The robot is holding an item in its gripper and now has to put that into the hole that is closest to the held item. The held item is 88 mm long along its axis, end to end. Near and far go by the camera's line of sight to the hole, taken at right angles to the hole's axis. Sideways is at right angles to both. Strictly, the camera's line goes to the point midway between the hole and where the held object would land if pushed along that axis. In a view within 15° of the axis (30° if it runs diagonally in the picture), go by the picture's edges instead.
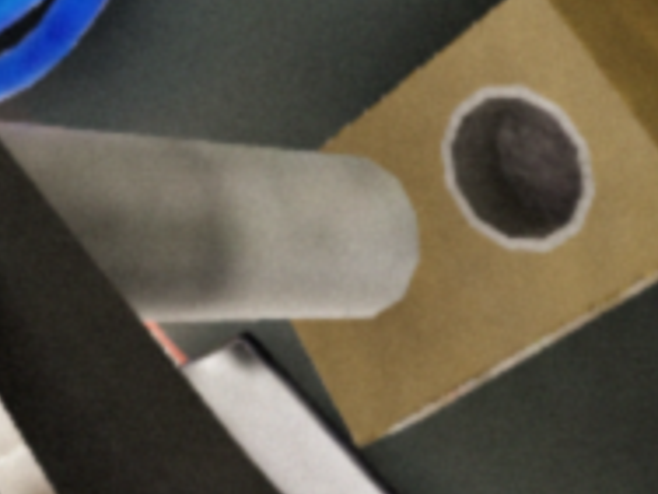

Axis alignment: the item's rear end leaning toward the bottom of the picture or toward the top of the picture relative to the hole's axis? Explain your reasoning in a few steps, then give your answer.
Leading end at [364, 235]
30 mm back along its center line: [157, 227]
If it were straight, that would be at [158, 291]
The difference has a component of 62.7 px toward the top of the picture
At about 12.12 px/mm, that's 62.7 / 12.12 = 5.2 mm
Its rear end leans asin(5.2 / 30) = 10° that way, so its leading end points toward the bottom of the picture
Answer: up
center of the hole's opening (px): [514, 167]
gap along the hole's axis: 29.2 mm
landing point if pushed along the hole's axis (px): [516, 193]
